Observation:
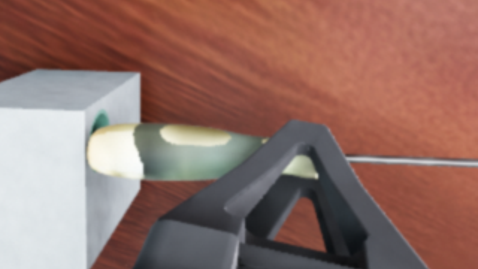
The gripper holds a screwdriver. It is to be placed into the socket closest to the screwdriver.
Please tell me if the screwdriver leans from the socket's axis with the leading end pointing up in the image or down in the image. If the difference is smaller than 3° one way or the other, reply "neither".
neither
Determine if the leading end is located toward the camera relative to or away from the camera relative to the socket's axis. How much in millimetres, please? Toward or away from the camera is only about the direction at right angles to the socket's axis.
Toward, 12.8 mm
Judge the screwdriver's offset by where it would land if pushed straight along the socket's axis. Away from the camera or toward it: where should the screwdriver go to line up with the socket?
Away from it
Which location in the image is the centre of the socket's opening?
(99, 140)
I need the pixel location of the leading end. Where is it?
(90, 148)
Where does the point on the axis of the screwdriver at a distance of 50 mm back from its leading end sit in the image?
(223, 153)
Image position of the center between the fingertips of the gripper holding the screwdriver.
(309, 142)
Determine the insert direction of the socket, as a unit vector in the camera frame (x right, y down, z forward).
[-1.00, -0.03, 0.05]
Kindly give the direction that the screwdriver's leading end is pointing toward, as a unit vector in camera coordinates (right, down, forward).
[-1.00, -0.02, 0.04]
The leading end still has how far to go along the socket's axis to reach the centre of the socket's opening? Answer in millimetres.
1.1 mm
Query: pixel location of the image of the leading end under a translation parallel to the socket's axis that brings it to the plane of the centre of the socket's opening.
(87, 148)
